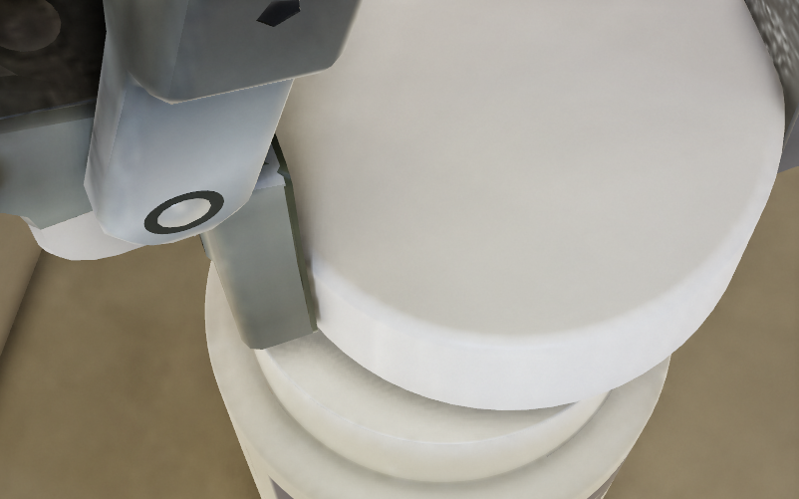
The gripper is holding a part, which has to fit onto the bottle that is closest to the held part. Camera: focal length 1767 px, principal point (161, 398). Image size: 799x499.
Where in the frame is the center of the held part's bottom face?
(501, 180)
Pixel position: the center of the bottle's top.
(441, 239)
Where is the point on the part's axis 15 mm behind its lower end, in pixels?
(507, 113)
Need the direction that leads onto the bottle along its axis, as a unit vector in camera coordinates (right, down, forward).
[0.13, 0.25, 0.96]
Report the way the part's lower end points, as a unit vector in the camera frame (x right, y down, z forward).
[0.15, 0.28, 0.95]
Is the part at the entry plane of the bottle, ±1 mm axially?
No
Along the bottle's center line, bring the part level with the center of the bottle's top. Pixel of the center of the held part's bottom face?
(499, 196)
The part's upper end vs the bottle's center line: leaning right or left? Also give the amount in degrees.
Left, 1 degree
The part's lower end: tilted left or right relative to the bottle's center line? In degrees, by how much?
Right, 1 degree
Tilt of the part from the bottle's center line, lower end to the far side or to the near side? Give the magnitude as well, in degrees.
Near side, 1 degree
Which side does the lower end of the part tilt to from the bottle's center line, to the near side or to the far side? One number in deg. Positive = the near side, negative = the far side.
1
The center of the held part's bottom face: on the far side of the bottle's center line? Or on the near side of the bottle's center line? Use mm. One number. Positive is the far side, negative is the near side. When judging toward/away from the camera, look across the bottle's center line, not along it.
5.0
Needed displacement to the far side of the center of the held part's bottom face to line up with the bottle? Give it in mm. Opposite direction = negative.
-5.0
